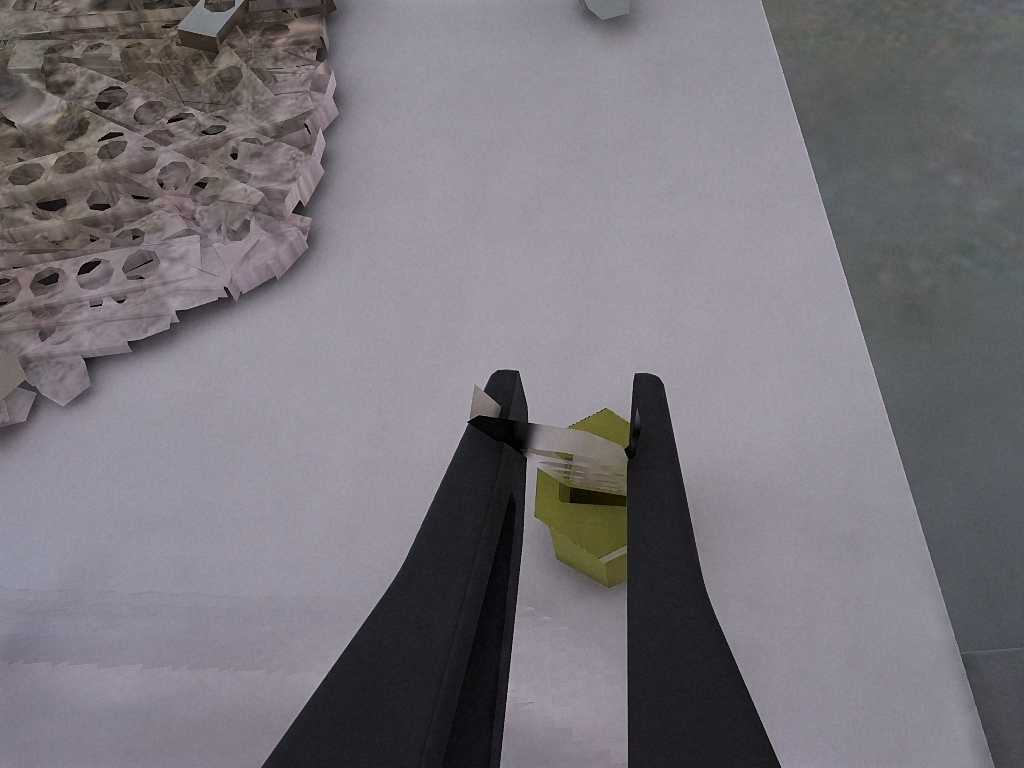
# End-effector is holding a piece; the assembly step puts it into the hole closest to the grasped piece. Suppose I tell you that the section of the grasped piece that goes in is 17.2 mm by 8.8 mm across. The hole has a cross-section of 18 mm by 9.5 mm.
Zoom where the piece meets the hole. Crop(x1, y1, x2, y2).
crop(530, 380, 730, 580)
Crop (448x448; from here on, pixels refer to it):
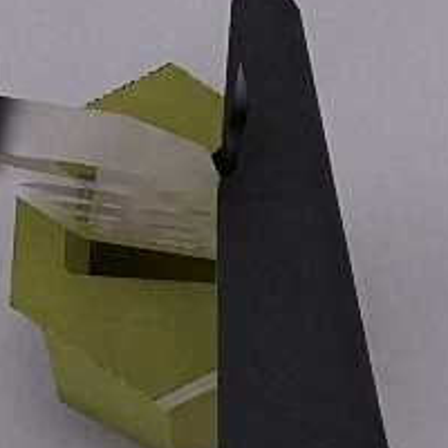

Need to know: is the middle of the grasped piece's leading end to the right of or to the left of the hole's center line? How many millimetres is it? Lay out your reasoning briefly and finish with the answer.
Leading end at [179, 209], hole at [161, 228]
Gap along the axis ≈ 8.4 mm
Pushed straight in, it lands at [182, 219]
Its miss has a component of 21.7 px right
Scale that way ≈ 10.72 px/mm
Offset = 21.7 / 10.72 = 2.0 mm
Answer: 2.0 mm right

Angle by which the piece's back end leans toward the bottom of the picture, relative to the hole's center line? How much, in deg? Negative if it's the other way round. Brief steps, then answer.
Leading end at [179, 209]
50 mm back along its center line: [142, 138]
If it were straight, that would be at [149, 131]
The difference has a component of 6.9 px toward the bottom of the picture
At about 14.25 px/mm, that's 6.9 / 14.25 = 0.5 mm
Its back end leans asin(0.5 / 50) = 1° that way, so its leading end points toward the top of the picture
Answer: 1

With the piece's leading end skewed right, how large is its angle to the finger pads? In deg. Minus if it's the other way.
0

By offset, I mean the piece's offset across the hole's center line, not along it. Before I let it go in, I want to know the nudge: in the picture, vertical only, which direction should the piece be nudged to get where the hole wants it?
Down

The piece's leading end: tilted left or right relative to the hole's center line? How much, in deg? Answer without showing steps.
1° right

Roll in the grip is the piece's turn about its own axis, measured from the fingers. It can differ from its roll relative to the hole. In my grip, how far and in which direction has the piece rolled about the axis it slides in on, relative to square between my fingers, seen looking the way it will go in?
6° clockwise

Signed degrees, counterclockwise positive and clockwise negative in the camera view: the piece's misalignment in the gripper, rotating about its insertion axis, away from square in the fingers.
-6°

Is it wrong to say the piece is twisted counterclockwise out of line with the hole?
Yes

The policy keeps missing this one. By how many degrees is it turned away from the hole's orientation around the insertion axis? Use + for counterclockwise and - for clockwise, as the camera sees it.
-6°
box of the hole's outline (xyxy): [62, 172, 260, 286]
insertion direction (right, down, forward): [0.13, 0.19, 0.97]
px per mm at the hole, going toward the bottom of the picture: 10.7
